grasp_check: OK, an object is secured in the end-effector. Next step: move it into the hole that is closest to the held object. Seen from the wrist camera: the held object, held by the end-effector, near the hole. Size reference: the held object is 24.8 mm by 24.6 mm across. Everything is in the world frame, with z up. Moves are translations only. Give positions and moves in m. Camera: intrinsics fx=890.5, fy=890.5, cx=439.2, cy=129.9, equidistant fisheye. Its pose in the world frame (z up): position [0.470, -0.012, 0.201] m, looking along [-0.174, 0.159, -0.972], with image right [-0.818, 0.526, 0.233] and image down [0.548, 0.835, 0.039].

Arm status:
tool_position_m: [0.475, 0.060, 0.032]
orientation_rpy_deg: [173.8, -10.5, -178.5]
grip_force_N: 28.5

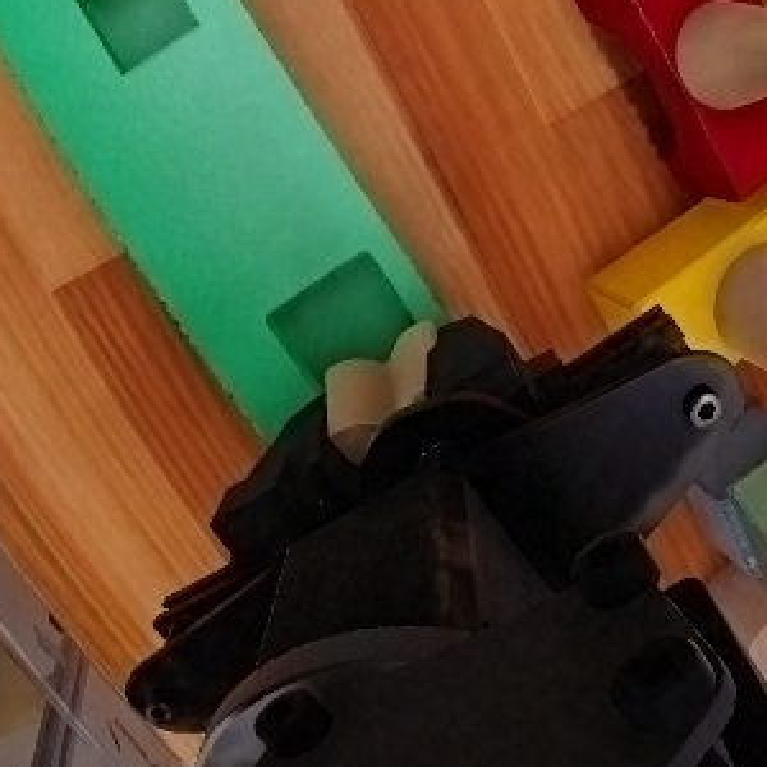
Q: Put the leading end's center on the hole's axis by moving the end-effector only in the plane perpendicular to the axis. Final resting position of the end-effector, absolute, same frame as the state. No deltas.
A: [0.478, 0.045, 0.032]

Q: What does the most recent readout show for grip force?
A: 28.5 N

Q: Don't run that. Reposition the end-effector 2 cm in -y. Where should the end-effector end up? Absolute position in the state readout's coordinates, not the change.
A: [0.475, 0.040, 0.032]
